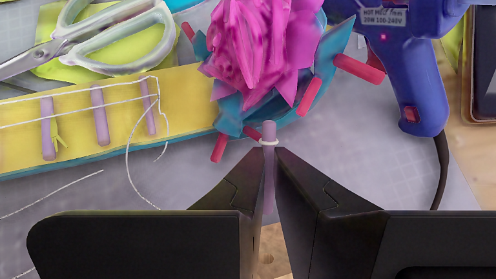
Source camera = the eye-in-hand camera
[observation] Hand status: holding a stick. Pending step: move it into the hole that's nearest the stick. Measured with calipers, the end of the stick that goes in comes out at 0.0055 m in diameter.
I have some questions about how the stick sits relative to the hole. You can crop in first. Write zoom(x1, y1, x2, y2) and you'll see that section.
zoom(190, 79, 390, 279)
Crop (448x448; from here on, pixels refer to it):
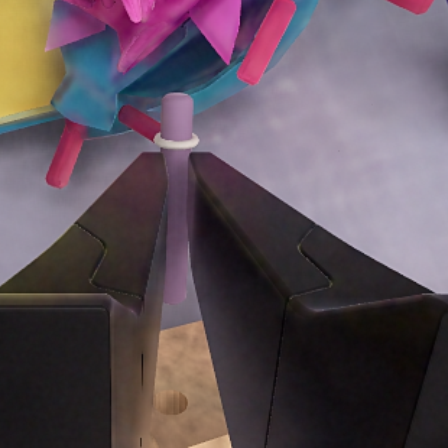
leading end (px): (171, 299)
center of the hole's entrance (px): (170, 402)
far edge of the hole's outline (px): (170, 389)
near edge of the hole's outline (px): (170, 415)
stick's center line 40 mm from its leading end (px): (177, 95)
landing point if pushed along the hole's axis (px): (170, 408)
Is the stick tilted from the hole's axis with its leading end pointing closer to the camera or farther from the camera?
closer
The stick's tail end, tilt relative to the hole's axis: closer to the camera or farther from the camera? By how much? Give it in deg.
farther, 2 deg
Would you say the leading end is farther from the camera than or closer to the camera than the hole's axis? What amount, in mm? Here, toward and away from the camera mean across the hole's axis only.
closer, 2 mm
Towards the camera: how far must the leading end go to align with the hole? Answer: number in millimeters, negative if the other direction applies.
-2
